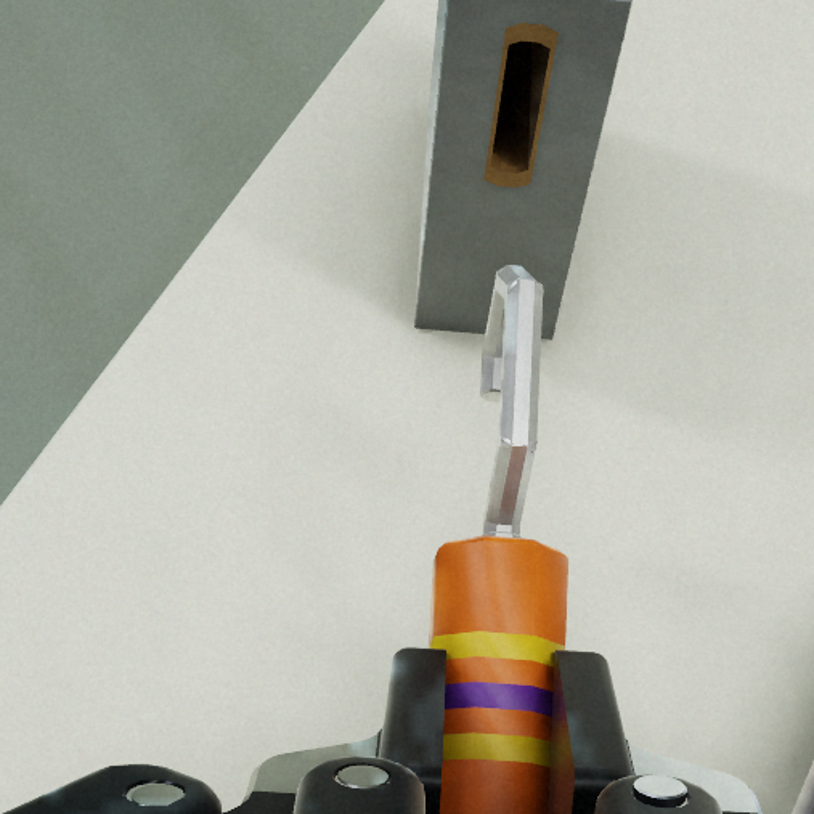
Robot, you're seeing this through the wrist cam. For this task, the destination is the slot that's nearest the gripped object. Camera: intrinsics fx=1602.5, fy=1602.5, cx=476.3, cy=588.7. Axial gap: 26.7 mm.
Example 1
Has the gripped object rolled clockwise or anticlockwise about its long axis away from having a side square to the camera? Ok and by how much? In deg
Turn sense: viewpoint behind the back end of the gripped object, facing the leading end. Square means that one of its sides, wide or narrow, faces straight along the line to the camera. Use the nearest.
Clockwise, 8°
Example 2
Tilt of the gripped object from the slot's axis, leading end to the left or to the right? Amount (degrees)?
Right, 1°
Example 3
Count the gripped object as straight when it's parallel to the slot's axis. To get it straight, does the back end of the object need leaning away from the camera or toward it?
Toward the camera
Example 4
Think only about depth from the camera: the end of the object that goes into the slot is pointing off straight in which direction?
Toward the camera
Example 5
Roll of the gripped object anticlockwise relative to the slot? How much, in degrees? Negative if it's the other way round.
-3
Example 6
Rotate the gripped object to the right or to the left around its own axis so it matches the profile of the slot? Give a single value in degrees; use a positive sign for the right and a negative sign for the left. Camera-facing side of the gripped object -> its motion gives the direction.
-3
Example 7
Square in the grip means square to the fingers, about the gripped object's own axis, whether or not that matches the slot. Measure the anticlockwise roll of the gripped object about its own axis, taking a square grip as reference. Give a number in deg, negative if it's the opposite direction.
-6
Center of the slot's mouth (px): (518,110)
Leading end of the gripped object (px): (513,266)
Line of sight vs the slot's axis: 47°
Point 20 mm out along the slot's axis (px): (515,226)
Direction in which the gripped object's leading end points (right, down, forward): [0.05, -0.97, 0.24]
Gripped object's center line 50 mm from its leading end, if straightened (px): (502,614)
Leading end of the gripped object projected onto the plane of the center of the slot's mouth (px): (518,108)
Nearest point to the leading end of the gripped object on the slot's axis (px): (513,268)
